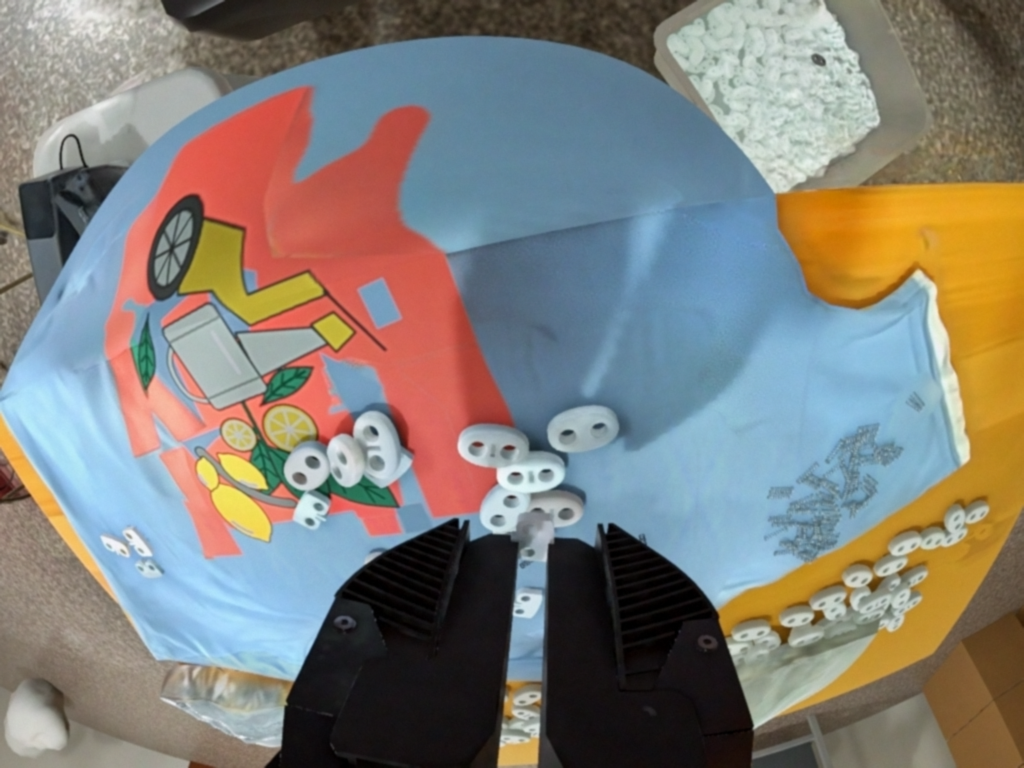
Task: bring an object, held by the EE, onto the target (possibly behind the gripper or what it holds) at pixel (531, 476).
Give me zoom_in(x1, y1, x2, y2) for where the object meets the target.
zoom_in(430, 440, 590, 600)
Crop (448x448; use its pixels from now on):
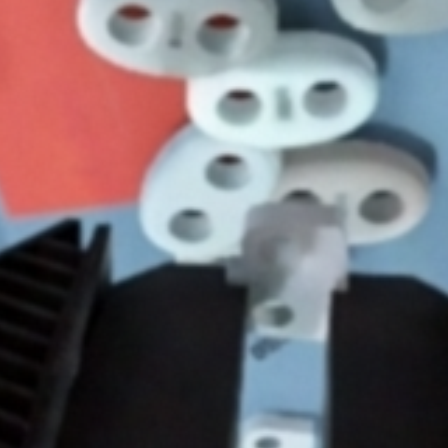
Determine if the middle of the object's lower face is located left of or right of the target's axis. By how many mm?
0 mm
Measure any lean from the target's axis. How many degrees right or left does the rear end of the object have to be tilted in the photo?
4° right.
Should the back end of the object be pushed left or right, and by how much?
Right, 4°
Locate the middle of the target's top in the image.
(283, 103)
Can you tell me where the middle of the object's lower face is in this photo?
(288, 261)
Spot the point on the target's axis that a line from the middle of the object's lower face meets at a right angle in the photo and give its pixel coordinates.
(291, 259)
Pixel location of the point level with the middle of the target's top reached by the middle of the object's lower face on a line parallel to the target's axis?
(280, 104)
